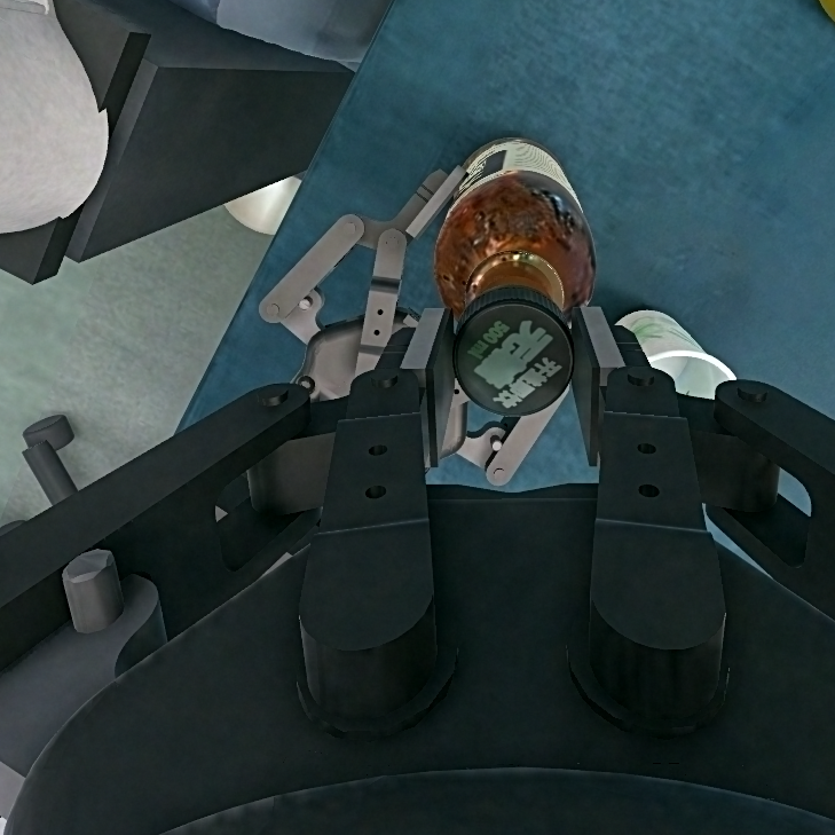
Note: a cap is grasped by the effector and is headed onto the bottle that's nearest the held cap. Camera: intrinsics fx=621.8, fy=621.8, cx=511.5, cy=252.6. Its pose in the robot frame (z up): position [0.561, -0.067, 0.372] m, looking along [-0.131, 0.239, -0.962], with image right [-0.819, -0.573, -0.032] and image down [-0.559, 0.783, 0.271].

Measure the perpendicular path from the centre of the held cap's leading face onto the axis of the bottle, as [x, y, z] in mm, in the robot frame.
[-1.3, 2.1, 0.0]

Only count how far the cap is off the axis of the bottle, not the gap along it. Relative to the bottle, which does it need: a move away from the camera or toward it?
away

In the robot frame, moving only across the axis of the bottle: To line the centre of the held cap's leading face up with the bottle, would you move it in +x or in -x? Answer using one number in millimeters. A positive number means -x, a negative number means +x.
1.3

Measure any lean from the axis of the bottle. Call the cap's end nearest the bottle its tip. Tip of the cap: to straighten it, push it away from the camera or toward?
Toward

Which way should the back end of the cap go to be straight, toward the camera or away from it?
Away from the camera, by 7°.

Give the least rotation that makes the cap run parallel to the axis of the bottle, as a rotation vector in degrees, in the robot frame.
[-6, -3, 0]
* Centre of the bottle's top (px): x=514, y=314
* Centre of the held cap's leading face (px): x=512, y=340
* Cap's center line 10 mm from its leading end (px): x=512, y=351
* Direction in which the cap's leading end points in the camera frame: [0.00, -0.16, 0.99]
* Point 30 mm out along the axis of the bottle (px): x=511, y=356
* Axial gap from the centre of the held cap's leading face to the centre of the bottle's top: 24.8 mm
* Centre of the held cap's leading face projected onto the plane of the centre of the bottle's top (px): x=514, y=307
